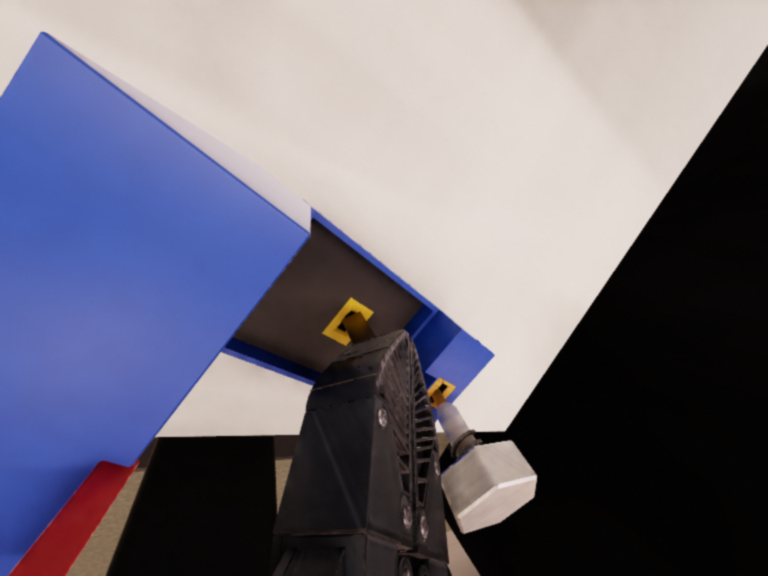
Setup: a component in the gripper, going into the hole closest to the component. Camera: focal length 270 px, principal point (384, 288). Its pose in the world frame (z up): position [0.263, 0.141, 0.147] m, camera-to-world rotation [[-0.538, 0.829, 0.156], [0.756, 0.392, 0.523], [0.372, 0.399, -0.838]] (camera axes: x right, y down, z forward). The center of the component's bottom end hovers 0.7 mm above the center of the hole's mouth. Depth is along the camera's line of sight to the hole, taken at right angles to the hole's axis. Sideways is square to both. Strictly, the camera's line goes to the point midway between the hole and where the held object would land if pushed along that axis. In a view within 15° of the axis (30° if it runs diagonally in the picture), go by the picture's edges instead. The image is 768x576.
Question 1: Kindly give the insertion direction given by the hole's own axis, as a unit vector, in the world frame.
[0.00, 0.00, -1.00]
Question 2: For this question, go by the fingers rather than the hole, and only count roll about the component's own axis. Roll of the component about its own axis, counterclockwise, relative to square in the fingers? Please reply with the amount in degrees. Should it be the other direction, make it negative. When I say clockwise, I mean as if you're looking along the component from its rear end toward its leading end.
-14
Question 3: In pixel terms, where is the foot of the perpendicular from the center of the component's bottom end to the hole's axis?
(348, 323)
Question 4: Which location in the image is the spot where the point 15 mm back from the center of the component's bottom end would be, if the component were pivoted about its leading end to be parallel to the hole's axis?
(360, 332)
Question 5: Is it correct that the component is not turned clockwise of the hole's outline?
No
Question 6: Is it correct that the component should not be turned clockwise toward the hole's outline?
Yes
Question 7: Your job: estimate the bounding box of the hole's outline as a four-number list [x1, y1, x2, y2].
[335, 309, 361, 335]
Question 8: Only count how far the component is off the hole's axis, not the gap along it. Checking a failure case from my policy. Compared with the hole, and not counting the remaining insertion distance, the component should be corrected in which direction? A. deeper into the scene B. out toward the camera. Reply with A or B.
A
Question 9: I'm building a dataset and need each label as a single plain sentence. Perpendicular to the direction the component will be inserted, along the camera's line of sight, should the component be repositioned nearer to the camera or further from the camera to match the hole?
It should be repositioned further from the camera.
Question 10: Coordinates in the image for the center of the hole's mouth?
(348, 322)
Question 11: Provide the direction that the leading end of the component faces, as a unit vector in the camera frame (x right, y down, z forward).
[-0.38, -0.41, 0.83]
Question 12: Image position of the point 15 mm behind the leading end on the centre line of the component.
(360, 333)
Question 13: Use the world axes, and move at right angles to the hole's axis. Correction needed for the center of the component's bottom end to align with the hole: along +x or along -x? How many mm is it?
3.4 mm +x
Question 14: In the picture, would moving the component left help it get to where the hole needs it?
Yes
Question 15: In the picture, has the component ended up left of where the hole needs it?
No
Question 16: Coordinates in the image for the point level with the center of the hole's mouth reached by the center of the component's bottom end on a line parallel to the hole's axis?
(351, 317)
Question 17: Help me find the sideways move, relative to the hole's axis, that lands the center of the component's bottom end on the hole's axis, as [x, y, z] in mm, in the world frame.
[3.4, -0.1, 0.0]
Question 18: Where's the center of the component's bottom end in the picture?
(352, 318)
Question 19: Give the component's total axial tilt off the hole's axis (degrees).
1
